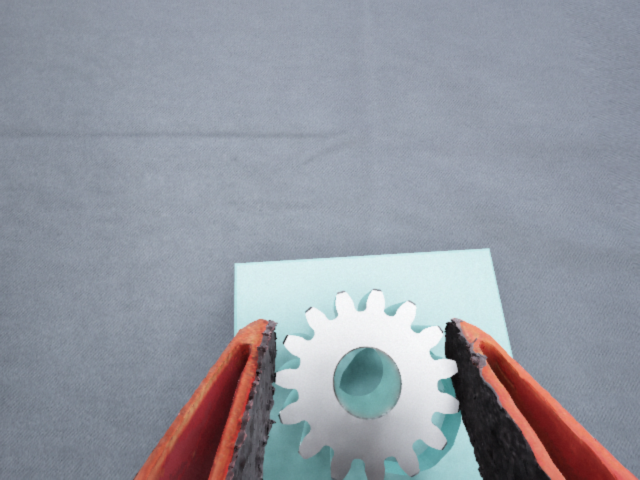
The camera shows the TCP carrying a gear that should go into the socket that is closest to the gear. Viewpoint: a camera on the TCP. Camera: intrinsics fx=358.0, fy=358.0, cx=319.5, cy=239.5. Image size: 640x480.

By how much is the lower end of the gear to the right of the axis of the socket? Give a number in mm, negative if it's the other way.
-16
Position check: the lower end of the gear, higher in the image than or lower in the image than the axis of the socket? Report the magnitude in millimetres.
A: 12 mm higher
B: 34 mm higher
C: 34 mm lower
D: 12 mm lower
A
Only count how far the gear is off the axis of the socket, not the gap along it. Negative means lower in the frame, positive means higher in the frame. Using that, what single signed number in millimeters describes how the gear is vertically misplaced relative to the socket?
+12 mm
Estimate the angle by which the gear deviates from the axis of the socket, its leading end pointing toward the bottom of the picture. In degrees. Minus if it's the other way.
-4
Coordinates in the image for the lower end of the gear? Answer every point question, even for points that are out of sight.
[357, 368]
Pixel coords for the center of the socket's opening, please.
[398, 403]
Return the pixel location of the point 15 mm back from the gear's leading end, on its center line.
[362, 375]
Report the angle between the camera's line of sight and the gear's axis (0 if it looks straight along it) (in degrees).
8
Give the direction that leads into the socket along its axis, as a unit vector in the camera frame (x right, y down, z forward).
[-0.01, 0.30, 0.95]
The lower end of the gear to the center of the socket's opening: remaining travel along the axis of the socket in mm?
Unclear from nearly end-on: probably 20 to 35 mm. A look from the side would help.
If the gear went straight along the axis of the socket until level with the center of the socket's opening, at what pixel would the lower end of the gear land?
[350, 366]
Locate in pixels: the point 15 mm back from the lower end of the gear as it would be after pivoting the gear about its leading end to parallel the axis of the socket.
[363, 371]
